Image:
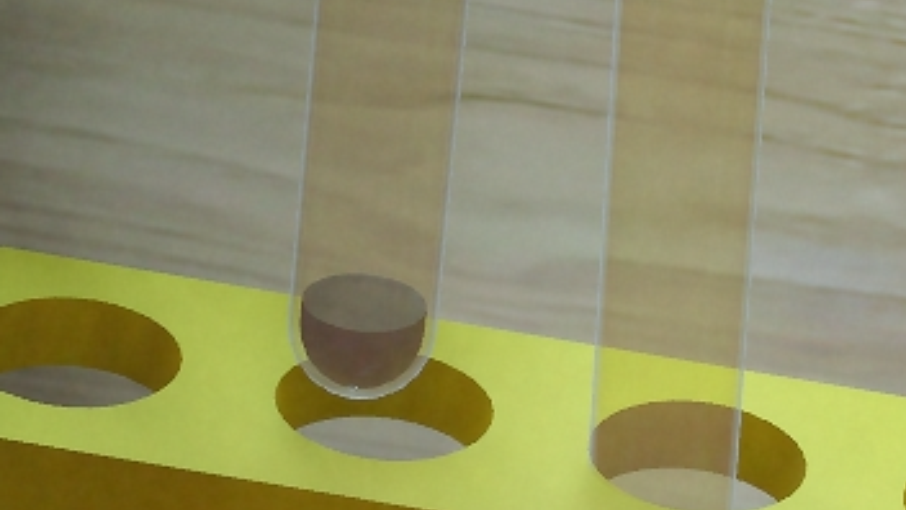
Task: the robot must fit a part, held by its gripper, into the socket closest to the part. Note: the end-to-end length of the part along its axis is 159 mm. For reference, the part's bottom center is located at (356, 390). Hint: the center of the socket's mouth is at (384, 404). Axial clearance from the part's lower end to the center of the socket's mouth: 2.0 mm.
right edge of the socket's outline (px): (494, 415)
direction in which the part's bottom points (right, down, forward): [-0.11, 0.89, 0.45]
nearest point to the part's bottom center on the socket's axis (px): (386, 387)
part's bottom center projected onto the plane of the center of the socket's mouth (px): (354, 407)
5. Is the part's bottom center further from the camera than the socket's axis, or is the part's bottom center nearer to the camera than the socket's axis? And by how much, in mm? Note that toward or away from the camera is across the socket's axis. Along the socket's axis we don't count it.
1 mm nearer
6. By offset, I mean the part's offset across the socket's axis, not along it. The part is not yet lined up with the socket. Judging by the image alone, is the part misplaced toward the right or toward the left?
Toward the left
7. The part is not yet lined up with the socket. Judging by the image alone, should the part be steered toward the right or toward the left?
Toward the right
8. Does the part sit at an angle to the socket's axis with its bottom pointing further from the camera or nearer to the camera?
nearer
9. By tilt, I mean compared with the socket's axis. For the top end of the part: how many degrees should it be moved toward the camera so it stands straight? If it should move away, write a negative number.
+2.1°
